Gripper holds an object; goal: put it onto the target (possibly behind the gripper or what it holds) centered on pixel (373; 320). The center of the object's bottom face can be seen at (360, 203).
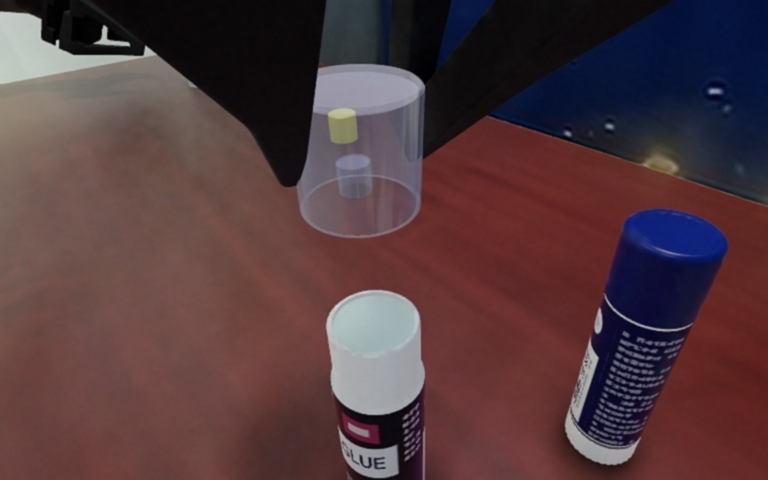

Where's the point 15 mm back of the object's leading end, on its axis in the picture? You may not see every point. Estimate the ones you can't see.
(356, 135)

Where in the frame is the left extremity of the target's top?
(325, 324)

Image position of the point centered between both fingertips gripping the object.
(345, 150)

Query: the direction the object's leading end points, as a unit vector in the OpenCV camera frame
[0.02, 0.80, 0.59]

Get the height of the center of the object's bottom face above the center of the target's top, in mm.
30 mm

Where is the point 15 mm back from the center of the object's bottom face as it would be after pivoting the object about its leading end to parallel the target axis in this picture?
(354, 134)

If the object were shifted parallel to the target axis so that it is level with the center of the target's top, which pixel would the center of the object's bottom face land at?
(369, 308)

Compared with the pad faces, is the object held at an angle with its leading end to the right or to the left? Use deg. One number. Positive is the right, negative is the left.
0

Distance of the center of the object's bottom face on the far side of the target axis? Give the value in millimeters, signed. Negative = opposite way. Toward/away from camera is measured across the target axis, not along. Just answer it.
4

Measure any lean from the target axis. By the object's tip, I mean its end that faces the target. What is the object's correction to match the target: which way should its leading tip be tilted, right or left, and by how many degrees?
Right, 2 degrees

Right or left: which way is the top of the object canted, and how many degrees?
Right, 2 degrees

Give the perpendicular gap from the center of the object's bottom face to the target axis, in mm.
4 mm
